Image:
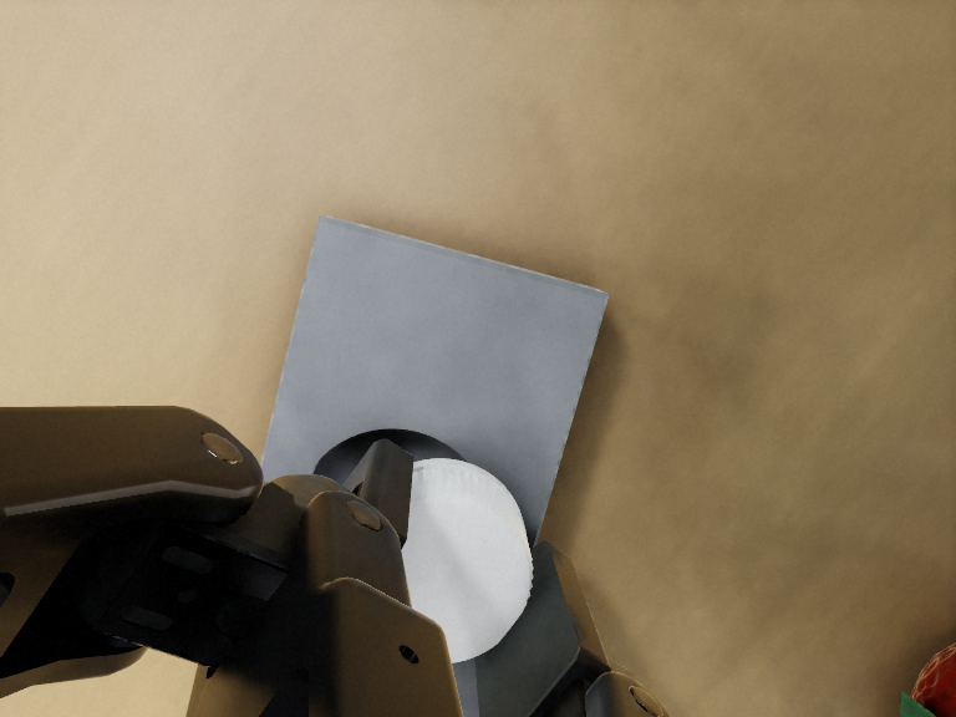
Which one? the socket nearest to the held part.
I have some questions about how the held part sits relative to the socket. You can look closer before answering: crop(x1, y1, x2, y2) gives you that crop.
crop(190, 147, 760, 717)
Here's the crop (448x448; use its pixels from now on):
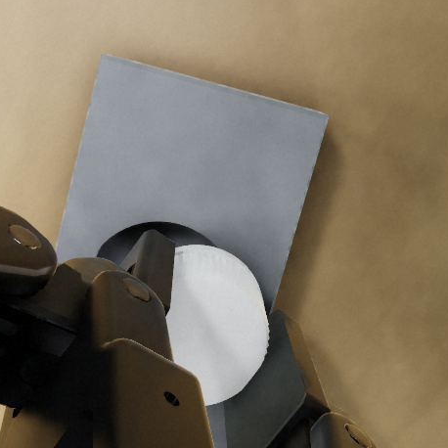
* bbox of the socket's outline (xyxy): [82, 221, 237, 371]
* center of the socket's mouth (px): [159, 297]
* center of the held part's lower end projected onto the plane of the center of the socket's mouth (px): [196, 306]
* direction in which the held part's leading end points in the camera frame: [-0.06, -0.18, 0.98]
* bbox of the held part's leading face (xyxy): [127, 244, 262, 371]
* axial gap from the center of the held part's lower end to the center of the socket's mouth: 0.0018 m
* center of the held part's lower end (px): [195, 309]
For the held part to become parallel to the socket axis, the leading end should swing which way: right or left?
right
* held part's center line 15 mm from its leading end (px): [196, 338]
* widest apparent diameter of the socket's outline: 156 px
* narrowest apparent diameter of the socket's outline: 149 px
